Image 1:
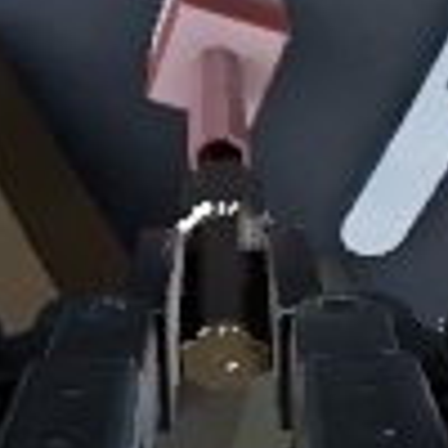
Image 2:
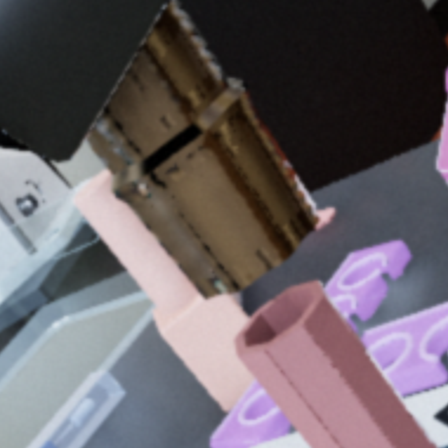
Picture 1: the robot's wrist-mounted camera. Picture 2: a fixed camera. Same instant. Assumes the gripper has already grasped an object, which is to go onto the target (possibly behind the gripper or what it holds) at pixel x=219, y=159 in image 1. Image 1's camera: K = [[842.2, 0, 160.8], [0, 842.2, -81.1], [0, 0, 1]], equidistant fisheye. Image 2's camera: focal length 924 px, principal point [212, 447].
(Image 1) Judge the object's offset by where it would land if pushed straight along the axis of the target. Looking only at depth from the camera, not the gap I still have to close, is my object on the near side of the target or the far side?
It's on the far side.
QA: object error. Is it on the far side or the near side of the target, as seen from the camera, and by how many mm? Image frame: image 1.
Far side, 2.8 mm
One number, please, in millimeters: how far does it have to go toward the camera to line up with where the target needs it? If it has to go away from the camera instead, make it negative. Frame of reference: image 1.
+2.8 mm
